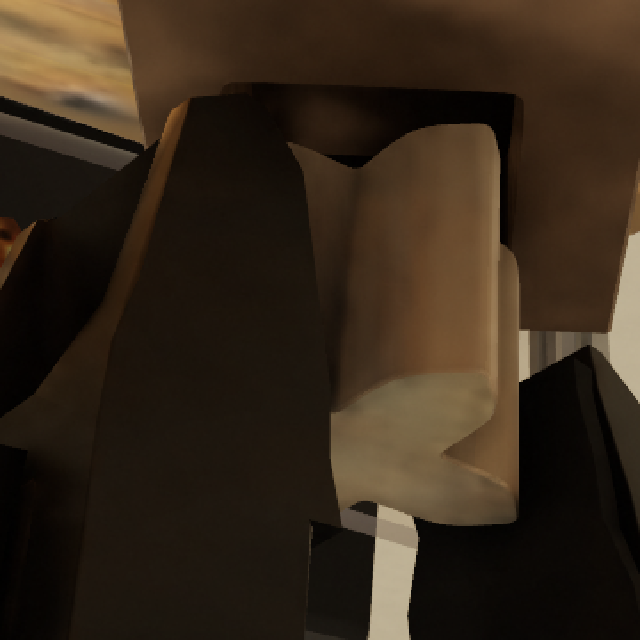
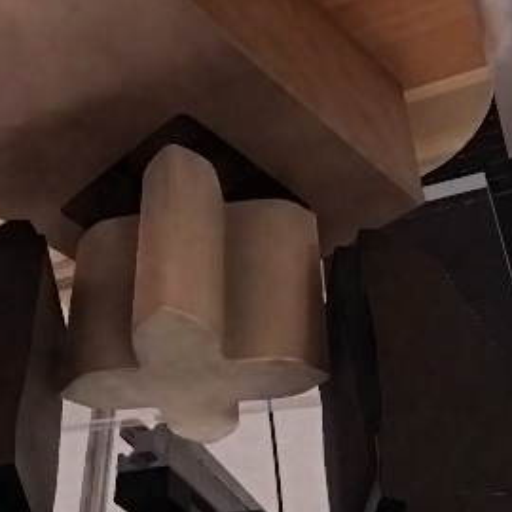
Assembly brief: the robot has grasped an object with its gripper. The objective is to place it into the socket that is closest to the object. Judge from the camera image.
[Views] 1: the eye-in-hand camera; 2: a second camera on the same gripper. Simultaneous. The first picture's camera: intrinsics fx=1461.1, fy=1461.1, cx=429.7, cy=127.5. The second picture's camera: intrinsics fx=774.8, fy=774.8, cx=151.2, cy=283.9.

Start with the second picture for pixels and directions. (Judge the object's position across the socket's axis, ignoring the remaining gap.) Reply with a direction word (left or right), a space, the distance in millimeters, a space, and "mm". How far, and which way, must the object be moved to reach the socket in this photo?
left 1 mm
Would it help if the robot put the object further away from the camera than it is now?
No
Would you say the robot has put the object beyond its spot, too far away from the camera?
Yes
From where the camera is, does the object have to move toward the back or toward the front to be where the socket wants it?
front
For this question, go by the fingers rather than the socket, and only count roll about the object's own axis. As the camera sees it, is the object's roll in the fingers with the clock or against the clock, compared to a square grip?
with the clock
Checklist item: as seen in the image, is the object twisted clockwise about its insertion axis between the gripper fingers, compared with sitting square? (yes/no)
Yes
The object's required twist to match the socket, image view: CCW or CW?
CW
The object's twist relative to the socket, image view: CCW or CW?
CCW
